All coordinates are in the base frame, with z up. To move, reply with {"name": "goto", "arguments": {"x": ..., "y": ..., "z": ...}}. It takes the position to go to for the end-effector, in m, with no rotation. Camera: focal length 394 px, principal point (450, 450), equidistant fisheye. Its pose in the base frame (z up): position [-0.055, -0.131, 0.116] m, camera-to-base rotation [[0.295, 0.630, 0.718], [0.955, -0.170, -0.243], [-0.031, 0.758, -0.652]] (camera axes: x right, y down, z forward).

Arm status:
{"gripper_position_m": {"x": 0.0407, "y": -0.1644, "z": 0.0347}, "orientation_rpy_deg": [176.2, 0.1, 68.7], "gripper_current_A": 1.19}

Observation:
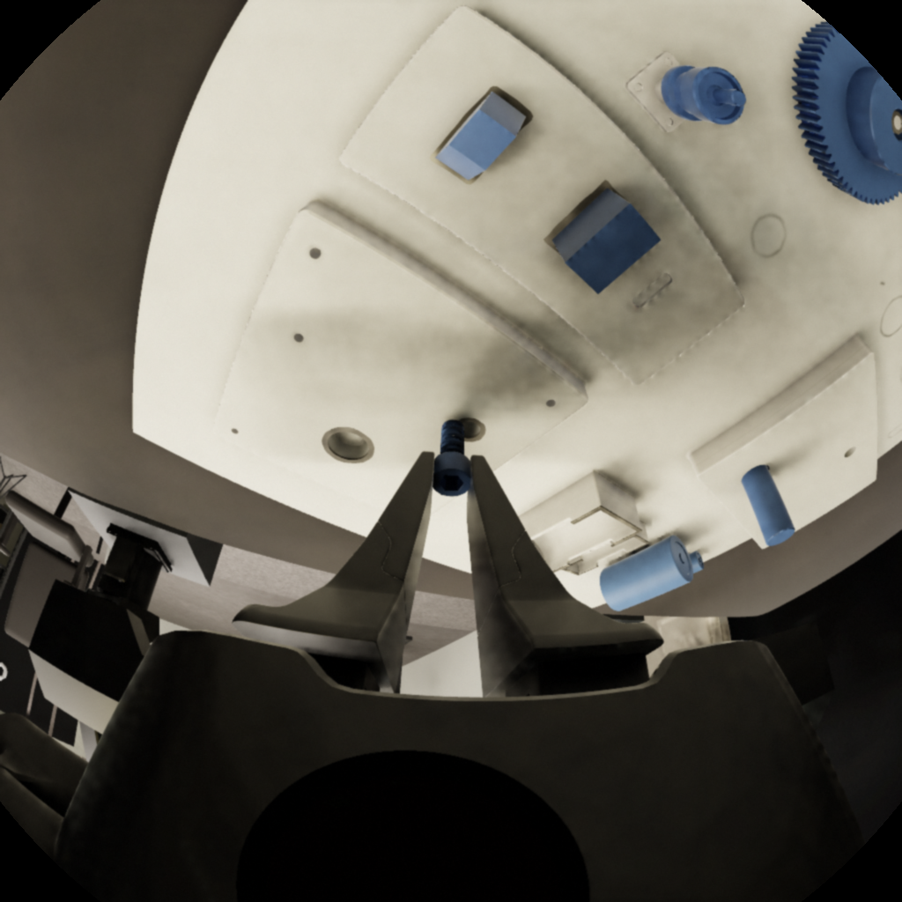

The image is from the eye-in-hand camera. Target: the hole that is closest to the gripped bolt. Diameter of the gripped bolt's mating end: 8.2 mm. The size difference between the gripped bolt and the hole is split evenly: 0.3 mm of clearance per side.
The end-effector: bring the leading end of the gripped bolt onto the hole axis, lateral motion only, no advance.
{"name": "goto", "arguments": {"x": 0.0446, "y": -0.1595, "z": 0.0347}}

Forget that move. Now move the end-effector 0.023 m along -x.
{"name": "goto", "arguments": {"x": 0.0177, "y": -0.1644, "z": 0.0347}}
